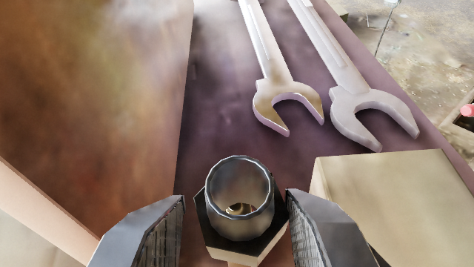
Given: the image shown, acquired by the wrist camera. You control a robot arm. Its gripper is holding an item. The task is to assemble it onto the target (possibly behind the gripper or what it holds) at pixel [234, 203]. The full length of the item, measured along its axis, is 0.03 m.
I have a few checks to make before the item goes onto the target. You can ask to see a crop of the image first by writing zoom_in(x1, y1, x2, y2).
zoom_in(150, 117, 300, 267)
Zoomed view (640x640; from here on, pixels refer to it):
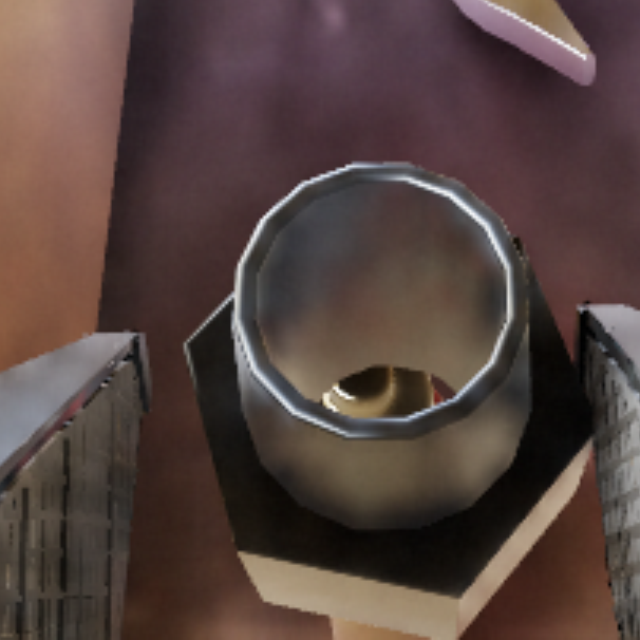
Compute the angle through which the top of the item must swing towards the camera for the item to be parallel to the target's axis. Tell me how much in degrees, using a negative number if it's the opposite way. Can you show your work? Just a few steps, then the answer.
If it were straight, the item would be seen about 28° from end-on
It's seen about 15° from end-on
Its top leans 28 - 15 = 13° towards the camera, so its bottom points away from the camera
=> -13
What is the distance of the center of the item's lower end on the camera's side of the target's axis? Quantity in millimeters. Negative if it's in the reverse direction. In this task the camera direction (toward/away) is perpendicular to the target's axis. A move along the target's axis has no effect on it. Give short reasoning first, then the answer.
Bottom at (391, 458), target at (359, 369)
Gap along the axis ≈ 2.9 mm
Pushed straight on, it lands at (393, 477)
Its miss has a component of 111.1 px towards the camera
Scale that way ≈ 12.46 px/mm
Offset = 111.1 / 12.46 = 8.9 mm
=> 8.9
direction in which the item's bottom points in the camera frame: [0.03, 0.52, 0.85]
